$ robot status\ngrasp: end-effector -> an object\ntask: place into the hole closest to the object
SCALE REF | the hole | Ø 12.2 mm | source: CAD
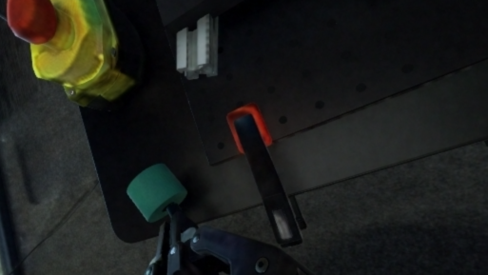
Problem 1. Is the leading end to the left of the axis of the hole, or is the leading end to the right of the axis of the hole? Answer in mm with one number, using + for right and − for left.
2.3
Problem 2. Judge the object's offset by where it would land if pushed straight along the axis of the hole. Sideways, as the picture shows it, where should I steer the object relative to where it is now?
Further left
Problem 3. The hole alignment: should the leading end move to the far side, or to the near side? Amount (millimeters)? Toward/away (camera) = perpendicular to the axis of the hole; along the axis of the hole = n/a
Can't tell exactly from this view: somewhere between 7.0 mm to the near side and 6.0 mm to the far side. I'd look again from closer, or from another side.
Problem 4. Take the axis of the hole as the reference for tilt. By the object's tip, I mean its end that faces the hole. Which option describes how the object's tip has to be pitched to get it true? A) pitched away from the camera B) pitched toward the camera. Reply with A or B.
B
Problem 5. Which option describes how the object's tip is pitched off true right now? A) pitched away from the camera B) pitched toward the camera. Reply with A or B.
A
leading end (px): [172, 206]
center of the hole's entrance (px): [168, 206]
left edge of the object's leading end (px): [166, 210]
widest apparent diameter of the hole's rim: 16 px
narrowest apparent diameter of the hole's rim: 4 px
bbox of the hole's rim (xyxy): [162, 201, 174, 212]
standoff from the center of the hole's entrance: 1.9 mm
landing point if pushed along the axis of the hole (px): [170, 205]
